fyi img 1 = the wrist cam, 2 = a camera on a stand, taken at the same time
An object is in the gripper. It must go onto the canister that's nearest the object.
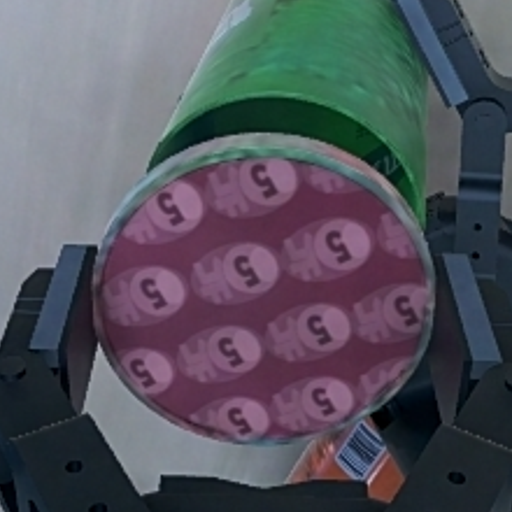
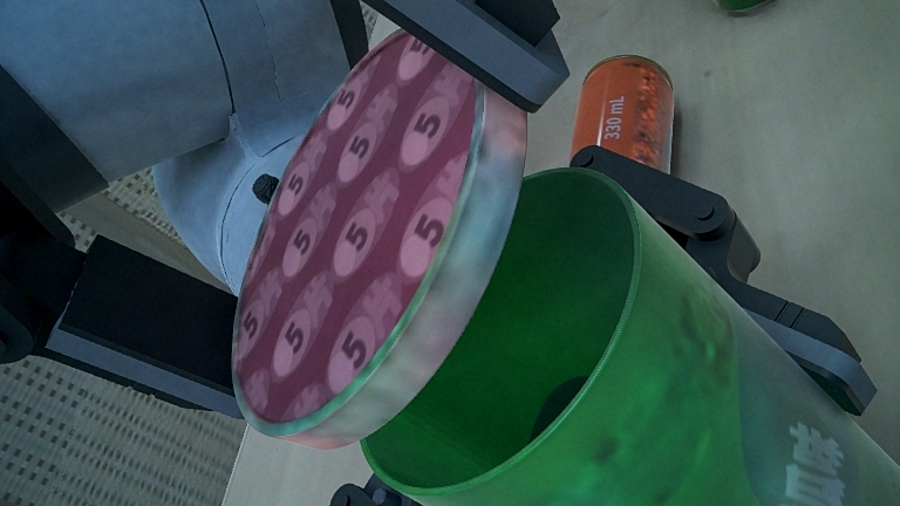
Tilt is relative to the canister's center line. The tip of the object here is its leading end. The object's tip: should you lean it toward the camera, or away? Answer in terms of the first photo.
toward
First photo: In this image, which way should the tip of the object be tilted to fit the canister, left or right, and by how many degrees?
Right, 8 degrees
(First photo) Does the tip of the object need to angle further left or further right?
Further right
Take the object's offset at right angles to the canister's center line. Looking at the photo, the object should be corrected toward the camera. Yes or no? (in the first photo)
Yes
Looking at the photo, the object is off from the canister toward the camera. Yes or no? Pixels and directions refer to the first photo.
No
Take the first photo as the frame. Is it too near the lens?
No
